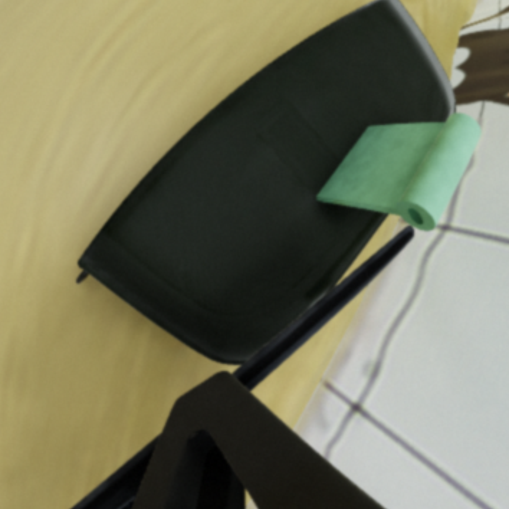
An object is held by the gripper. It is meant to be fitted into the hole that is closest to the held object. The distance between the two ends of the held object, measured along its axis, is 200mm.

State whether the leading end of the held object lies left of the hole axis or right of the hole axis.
right
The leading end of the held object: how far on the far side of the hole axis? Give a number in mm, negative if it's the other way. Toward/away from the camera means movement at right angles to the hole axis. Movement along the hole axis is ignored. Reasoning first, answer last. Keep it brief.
Leading end at (412, 229), hole at (415, 216)
Gap along the axis ≈ 7.0 mm
Pushed straight in, it lands at (423, 211)
Its miss has a component of 8.1 px towards the camera
Scale that way ≈ 1.68 px/mm
Offset = 8.1 / 1.68 = 4.8 mm
So: -4.8
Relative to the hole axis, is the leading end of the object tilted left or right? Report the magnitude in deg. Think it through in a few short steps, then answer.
Leading end at (412, 229)
50 mm back along its center line: (275, 350)
If it were straight, that would be at (313, 385)
The difference has a component of 47.3 px left
At about 4.17 px/mm, that's 47.3 / 4.17 = 11.3 mm
Its rear end leans asin(11.3 / 50) = 13° that way, so its leading end points right
So: right, 13°
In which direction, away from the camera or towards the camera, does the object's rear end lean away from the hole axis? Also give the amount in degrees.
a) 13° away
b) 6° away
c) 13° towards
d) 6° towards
c
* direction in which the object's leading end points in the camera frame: [0.76, -0.64, 0.16]
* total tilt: 18°
